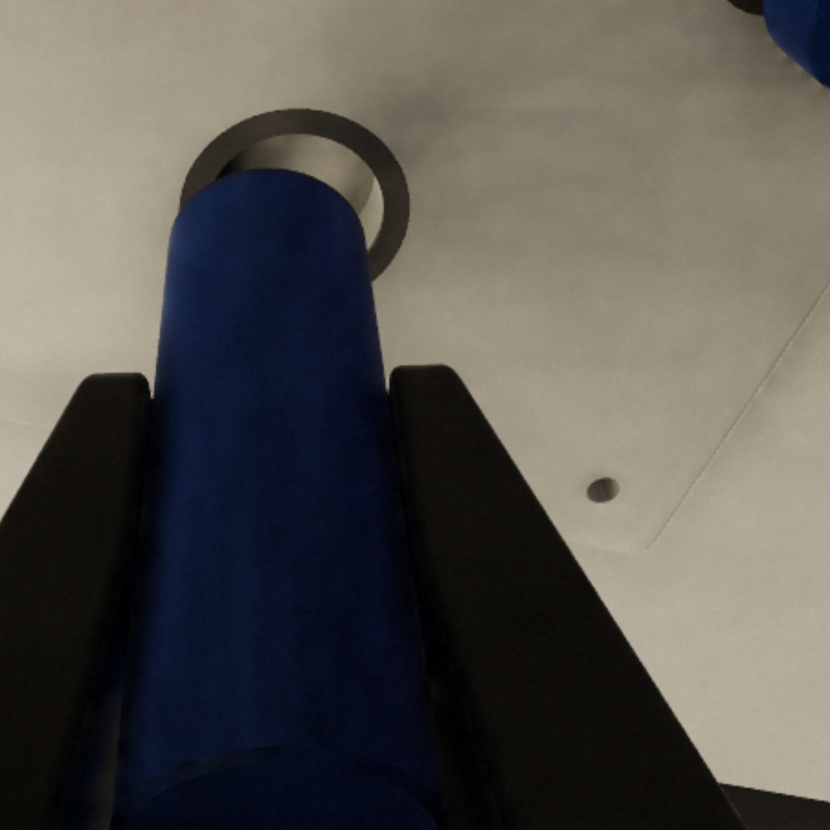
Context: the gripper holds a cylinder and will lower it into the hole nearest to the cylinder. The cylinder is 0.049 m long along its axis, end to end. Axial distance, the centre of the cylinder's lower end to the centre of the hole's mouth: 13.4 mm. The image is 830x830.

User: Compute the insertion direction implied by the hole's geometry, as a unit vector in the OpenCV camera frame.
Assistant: [-0.05, -0.51, 0.86]
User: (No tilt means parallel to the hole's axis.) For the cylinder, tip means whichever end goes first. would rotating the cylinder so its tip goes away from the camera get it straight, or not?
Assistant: yes
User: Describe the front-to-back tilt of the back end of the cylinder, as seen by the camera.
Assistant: Leaning away from the camera
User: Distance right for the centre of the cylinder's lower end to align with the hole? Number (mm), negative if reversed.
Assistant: 2.7
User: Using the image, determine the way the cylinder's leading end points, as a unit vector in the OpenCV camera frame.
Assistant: [-0.02, -0.59, 0.81]
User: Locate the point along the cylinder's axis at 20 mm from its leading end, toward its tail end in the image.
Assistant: (270, 418)
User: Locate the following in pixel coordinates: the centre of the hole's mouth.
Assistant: (294, 215)
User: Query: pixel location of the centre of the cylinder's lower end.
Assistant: (267, 248)
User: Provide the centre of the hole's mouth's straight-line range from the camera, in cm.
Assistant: 10.8 cm
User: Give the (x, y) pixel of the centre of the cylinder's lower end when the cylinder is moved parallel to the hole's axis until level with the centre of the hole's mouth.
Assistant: (262, 174)
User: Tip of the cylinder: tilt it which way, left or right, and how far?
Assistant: 2° to the left
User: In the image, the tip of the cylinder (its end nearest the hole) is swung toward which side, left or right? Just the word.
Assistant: right
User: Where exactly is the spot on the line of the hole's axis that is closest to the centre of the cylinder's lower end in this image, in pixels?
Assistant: (303, 291)
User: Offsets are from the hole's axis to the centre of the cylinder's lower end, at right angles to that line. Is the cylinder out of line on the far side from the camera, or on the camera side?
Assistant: On the camera side, 4.7 mm.
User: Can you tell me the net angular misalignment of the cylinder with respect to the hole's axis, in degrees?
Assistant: 5°
